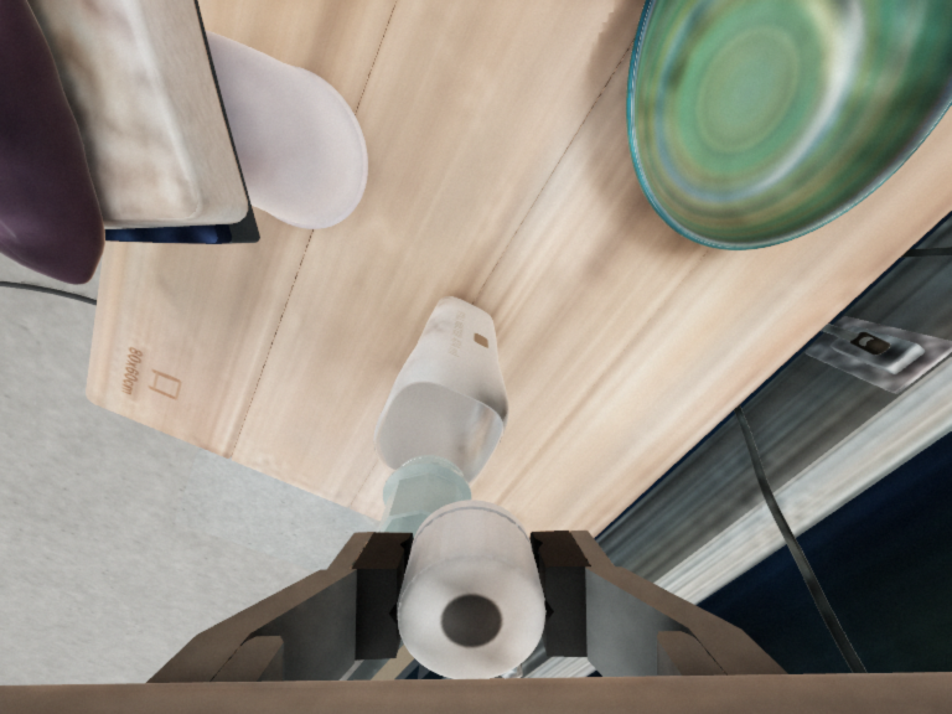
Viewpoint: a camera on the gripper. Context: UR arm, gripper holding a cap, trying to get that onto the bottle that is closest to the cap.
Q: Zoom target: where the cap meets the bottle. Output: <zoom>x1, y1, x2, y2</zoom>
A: <zoom>350, 390, 640, 680</zoom>
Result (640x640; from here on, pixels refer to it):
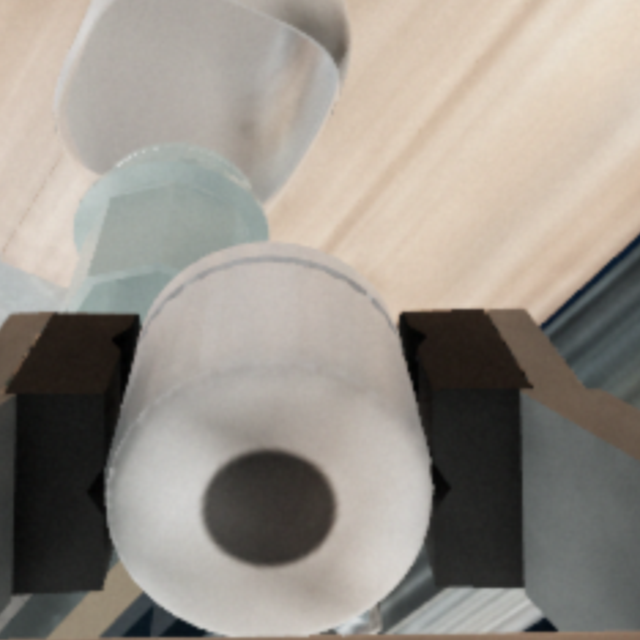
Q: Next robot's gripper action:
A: Swing the cap's back end 14° further from the camera, pivoting on its leading end. Shift the cap 15 mm to the left and 9 mm further from the camera. Then guide it straight on.
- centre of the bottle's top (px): (154, 333)
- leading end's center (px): (269, 360)
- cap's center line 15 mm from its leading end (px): (269, 483)
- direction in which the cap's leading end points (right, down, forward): [-0.01, -0.15, 0.99]
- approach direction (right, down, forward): [0.00, -0.38, 0.93]
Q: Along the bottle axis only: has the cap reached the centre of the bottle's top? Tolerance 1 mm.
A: no
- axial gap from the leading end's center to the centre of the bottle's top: 9 mm
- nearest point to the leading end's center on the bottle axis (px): (142, 399)
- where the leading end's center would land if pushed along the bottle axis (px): (270, 295)
